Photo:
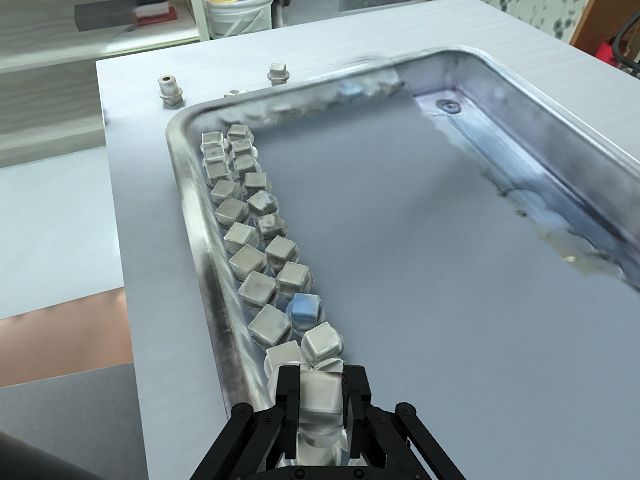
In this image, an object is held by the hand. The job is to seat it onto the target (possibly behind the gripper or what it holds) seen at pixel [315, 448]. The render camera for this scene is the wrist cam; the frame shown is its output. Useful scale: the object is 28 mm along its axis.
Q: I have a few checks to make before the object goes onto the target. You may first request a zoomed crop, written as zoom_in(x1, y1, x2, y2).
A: zoom_in(230, 330, 380, 480)
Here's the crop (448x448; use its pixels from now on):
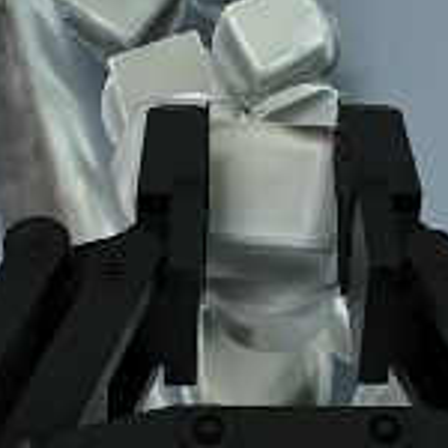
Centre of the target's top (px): (256, 354)
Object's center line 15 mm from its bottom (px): (270, 234)
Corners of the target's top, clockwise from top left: (197, 303), (301, 289), (317, 407), (207, 423)
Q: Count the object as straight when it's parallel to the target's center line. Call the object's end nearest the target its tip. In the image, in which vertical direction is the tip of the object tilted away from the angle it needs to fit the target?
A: Down
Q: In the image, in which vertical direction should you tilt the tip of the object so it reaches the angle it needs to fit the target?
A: Up
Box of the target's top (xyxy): [197, 289, 317, 423]
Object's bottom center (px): (271, 292)
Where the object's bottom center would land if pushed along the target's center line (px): (272, 341)
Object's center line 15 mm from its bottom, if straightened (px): (271, 261)
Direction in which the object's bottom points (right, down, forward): [0.01, 0.83, 0.56]
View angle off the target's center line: 13.0°
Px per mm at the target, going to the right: 5.9
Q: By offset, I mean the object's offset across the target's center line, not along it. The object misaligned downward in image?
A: No
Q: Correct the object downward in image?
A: Yes
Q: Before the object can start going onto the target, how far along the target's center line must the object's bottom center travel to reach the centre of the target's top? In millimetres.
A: Unclear when looking along the axis: roughly 20 to 43 mm. A side view would help.
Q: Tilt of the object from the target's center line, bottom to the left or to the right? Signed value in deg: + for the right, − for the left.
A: 0.4
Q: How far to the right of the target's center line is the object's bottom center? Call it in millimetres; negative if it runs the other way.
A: 2.8
